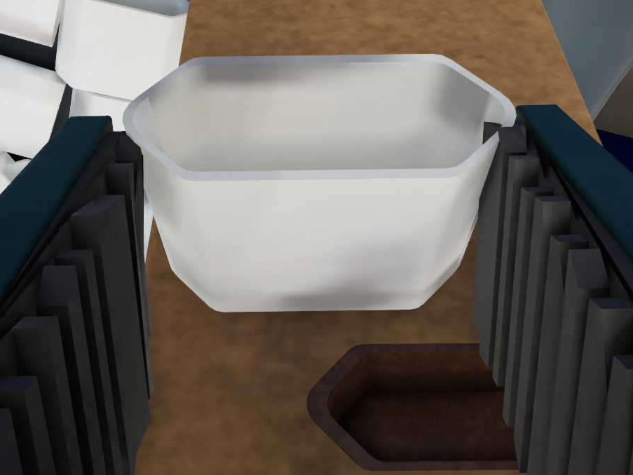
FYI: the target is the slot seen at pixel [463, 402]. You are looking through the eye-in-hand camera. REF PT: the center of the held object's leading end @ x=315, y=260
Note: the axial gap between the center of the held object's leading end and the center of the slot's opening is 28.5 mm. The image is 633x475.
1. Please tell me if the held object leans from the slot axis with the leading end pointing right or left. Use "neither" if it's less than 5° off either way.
neither
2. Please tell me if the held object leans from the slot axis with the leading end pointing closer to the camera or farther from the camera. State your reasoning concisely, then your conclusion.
Leading end at x=315, y=260
30 mm back along its center line: x=319, y=121
If it were straight, that would be at x=319, y=64
The difference has a component of 49.7 px closer to the camera
At about 6.8 px/mm, that's 49.7 / 6.8 = 7.3 mm
Its back end leans asin(7.3 / 30) = 14° that way, so its leading end points farther from the camera
Final answer: Farther
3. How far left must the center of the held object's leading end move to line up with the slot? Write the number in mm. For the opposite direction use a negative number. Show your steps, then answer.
Leading end at x=315, y=260, slot at x=463, y=402
Gap along the axis ≈ 28.5 mm
Pushed straight in, it lands at x=312, y=384
Its miss has a component of 151.6 px left
Scale that way ≈ 6.98 px/mm
Offset = 151.6 / 6.98 = 21.7 mm
Final answer: -21.7
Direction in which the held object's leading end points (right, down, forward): [0.00, 0.55, 0.84]
